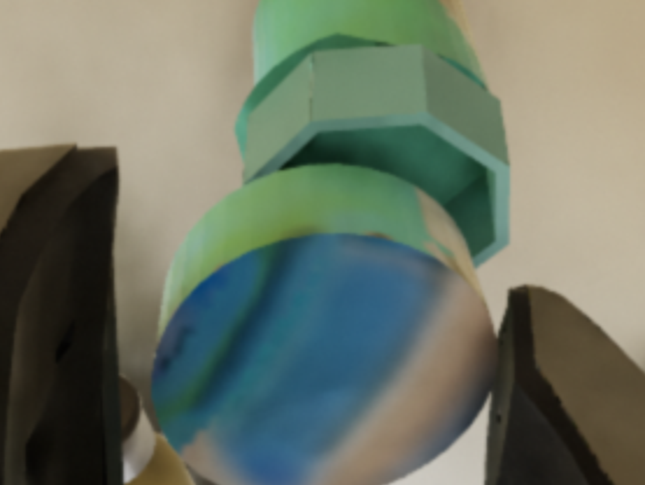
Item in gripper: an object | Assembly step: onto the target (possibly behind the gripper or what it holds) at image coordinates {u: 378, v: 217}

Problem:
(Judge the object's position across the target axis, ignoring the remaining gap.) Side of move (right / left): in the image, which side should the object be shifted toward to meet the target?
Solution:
Right

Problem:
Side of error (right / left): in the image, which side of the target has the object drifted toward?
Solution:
Left

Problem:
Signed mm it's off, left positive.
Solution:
6 mm

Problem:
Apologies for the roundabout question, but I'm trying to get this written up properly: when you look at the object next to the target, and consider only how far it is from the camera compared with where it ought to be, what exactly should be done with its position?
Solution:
Move it closer to the camera

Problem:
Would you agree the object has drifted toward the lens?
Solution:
No

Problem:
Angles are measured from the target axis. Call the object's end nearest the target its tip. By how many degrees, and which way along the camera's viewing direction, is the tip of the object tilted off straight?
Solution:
15.6° away from the camera
